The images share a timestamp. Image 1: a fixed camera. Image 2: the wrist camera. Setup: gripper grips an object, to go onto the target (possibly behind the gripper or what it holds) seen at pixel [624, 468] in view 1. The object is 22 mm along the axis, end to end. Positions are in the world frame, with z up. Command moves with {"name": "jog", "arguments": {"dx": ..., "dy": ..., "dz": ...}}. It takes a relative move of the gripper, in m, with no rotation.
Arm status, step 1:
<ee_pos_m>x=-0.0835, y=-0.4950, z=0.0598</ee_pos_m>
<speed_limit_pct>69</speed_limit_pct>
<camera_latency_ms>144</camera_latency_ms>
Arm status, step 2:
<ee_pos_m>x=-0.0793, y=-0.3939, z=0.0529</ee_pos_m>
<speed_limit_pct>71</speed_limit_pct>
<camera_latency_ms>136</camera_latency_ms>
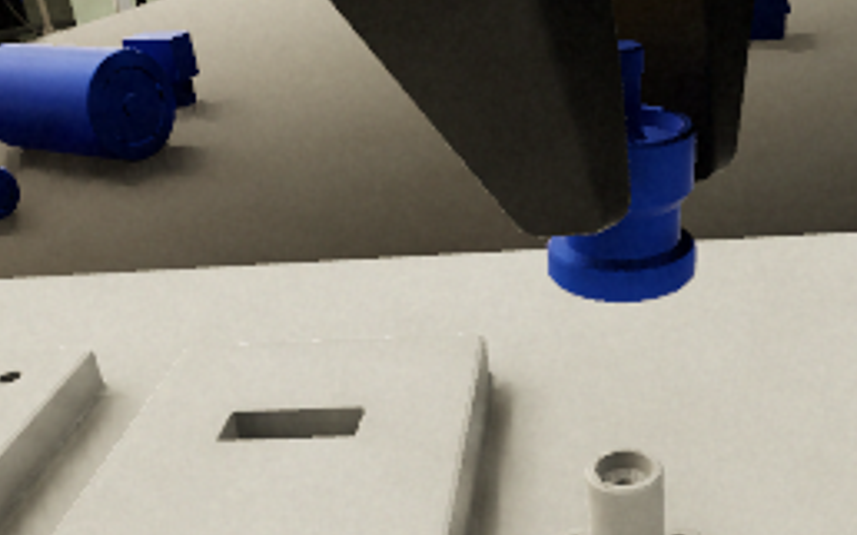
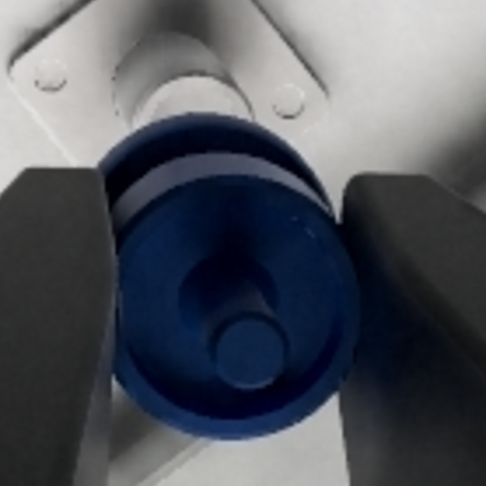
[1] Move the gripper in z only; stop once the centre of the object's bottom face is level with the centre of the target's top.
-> {"name": "jog", "arguments": {"dx": 0.0000, "dy": 0.0000, "dz": -0.0217}}
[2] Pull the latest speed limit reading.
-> 71%
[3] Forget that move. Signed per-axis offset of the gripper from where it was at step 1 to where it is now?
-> x=0.0042, y=0.1011, z=-0.0069
